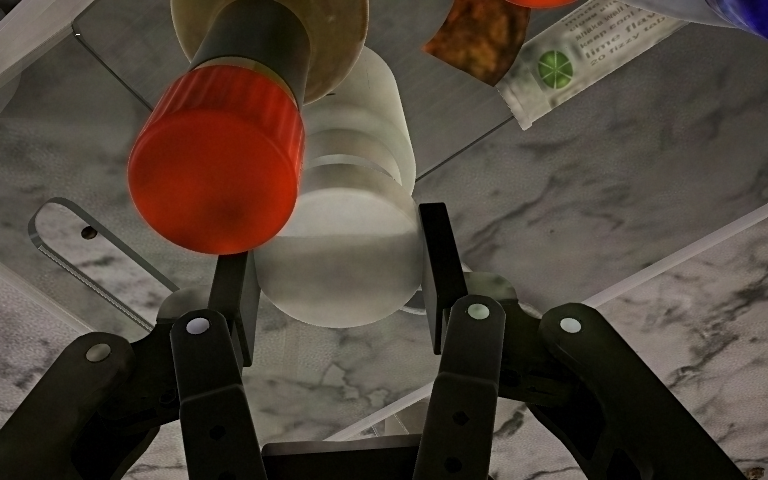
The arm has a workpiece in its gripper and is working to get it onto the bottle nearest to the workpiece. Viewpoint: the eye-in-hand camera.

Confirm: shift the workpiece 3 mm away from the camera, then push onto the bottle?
Yes. It's already straight, so go ahead.

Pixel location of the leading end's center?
[340, 235]

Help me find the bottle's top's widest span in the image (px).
132

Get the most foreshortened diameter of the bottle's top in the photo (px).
111

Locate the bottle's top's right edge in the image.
[406, 212]

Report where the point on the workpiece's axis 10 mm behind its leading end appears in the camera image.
[340, 256]

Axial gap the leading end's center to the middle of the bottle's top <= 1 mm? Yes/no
no

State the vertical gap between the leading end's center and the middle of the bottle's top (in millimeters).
17

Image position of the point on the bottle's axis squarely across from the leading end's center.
[340, 245]

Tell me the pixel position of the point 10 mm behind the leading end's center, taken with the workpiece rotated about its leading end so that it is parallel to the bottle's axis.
[340, 256]

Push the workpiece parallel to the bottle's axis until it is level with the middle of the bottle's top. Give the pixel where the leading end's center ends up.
[339, 204]
